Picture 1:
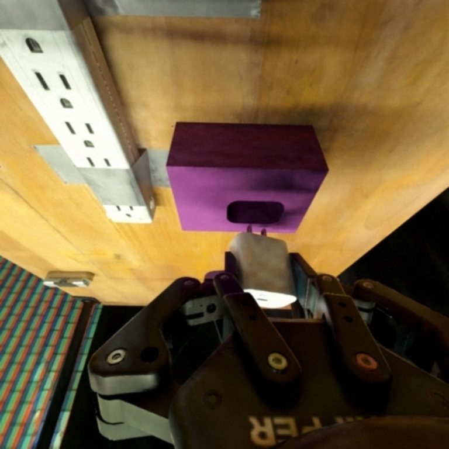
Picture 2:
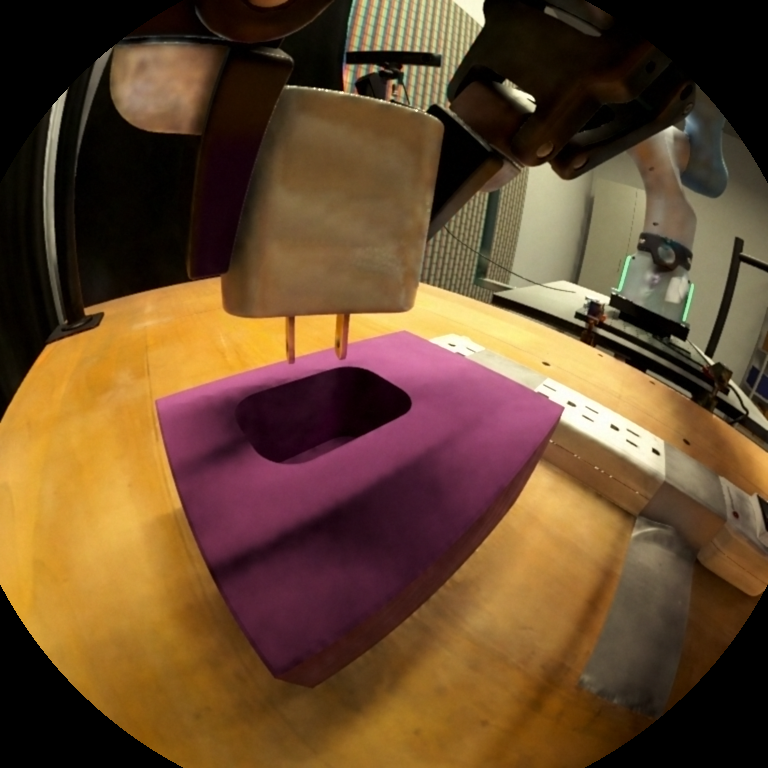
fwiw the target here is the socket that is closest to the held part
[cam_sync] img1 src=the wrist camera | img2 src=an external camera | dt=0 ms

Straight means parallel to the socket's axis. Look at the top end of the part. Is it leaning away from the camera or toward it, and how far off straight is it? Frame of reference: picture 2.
Toward the camera, 2 degrees

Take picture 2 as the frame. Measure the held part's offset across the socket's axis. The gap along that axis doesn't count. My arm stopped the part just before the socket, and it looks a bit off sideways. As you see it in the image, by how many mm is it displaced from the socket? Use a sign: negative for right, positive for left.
+2.4 mm

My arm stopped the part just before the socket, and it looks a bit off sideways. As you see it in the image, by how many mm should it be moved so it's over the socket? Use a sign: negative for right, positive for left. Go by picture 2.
-2.4 mm

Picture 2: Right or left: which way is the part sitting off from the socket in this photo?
left

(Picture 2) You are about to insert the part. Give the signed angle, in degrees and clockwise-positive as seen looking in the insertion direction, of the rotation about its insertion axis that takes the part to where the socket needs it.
-20°

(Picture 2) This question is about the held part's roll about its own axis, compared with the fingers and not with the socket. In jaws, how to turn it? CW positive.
-20°

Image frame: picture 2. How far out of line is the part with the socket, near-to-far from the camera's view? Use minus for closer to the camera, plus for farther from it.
+2.1 mm
